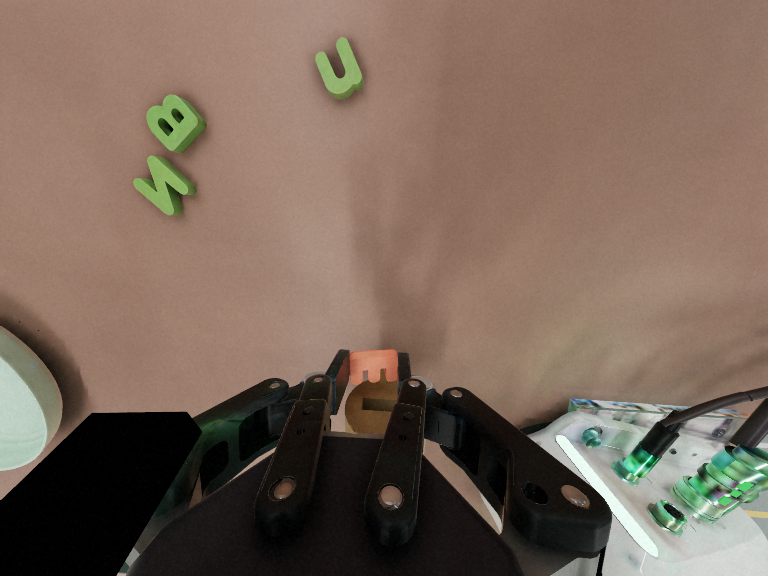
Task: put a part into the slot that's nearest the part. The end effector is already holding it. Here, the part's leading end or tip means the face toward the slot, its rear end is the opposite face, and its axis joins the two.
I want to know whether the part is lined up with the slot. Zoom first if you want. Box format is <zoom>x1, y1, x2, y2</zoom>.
<zoom>300, 310, 440, 450</zoom>
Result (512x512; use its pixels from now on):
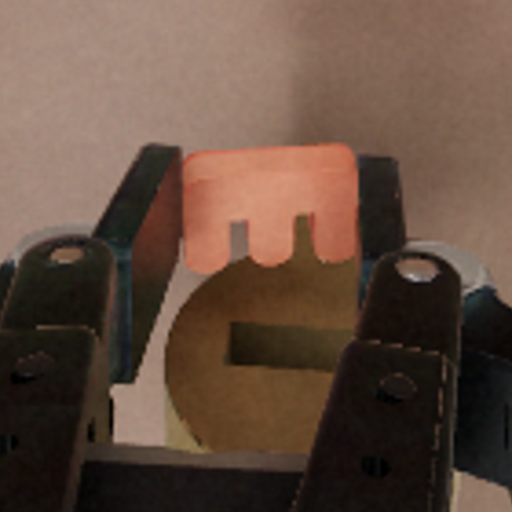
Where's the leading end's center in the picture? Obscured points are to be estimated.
[269, 253]
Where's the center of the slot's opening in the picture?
[319, 348]
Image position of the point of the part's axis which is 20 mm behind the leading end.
[273, 162]
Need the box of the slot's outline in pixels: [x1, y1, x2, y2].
[223, 321, 415, 377]
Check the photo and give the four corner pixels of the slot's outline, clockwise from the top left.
[229, 321], [410, 333], [415, 377], [223, 364]
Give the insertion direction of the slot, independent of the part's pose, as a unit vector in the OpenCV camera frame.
[-0.06, 0.94, 0.33]
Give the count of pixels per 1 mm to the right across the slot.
5.6
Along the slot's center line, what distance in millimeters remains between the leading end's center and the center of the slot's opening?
12.6 mm
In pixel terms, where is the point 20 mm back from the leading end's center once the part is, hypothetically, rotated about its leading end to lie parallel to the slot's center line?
[274, 161]
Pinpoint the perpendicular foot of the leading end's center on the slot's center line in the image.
[324, 292]
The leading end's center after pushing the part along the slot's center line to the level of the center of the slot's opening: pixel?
[266, 307]
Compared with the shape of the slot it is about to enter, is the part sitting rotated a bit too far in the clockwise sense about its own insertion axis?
No
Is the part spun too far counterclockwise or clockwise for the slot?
Counterclockwise
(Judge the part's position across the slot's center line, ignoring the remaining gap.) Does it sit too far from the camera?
Yes.
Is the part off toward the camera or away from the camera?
away from the camera
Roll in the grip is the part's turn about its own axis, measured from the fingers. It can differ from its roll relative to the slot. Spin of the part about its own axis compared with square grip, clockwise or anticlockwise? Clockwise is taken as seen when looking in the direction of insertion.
Anticlockwise
